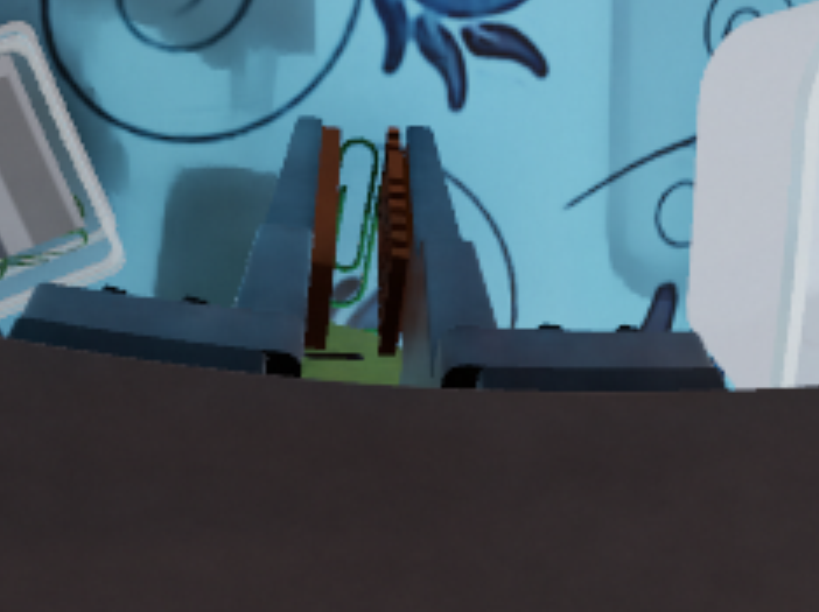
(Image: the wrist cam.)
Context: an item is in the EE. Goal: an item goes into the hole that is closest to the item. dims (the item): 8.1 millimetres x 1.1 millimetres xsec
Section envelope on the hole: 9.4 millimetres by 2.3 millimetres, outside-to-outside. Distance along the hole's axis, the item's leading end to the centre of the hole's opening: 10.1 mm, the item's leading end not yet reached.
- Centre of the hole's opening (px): (333, 356)
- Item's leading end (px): (336, 307)
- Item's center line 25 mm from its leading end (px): (361, 164)
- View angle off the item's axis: 66°
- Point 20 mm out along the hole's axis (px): (353, 246)
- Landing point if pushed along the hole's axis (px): (326, 362)

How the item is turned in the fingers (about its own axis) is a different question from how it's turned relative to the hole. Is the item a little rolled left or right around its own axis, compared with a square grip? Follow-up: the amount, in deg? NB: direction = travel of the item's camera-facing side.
Unclear from this view: somewhere between 21° left and 12° right. A closer look or another angle would help.

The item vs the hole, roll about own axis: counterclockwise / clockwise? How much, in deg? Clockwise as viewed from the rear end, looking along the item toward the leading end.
Can't tell exactly from this view: somewhere between 41° clockwise and 9° clockwise. I'd look again from closer, or from another side.

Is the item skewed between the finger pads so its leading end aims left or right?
Left
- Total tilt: 3°
